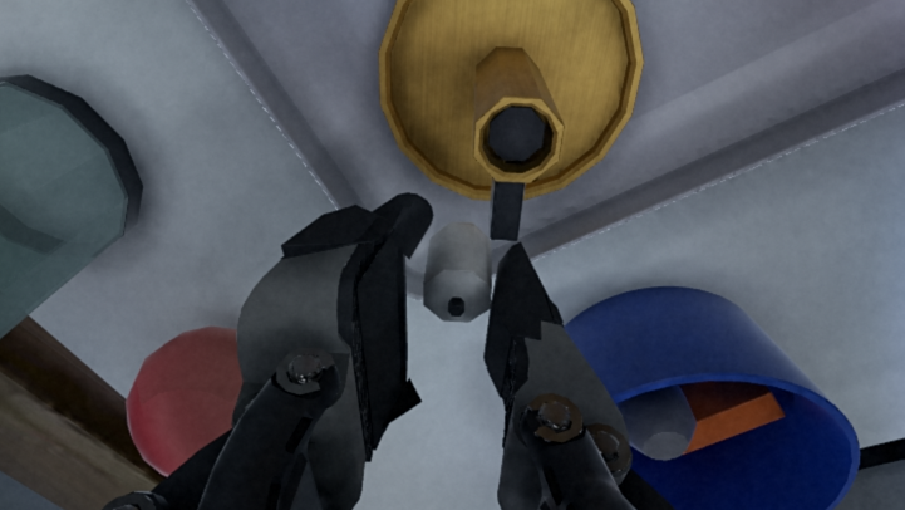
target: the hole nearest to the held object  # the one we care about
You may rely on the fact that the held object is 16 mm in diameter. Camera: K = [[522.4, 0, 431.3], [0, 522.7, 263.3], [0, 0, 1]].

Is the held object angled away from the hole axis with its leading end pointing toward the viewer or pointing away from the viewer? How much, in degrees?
5° toward

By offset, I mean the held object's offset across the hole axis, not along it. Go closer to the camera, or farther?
Closer.

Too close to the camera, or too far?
Too far.

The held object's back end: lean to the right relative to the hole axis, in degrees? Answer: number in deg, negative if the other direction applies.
-1

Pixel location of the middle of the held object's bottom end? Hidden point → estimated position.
x=460, y=243

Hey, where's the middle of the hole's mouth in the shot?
x=517, y=141

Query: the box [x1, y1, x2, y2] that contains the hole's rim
[480, 105, 555, 176]

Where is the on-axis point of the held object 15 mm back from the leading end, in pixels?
x=458, y=278

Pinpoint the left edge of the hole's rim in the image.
x=480, y=144

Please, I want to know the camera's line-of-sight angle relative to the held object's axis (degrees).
35

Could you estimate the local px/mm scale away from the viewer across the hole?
3.7

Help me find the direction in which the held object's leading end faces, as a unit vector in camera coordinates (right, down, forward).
[0.08, -0.60, 0.79]

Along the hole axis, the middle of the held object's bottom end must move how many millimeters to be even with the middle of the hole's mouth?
12.1 mm

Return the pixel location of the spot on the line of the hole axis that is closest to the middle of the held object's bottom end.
x=520, y=158

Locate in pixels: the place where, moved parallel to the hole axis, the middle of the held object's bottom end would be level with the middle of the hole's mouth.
x=461, y=223
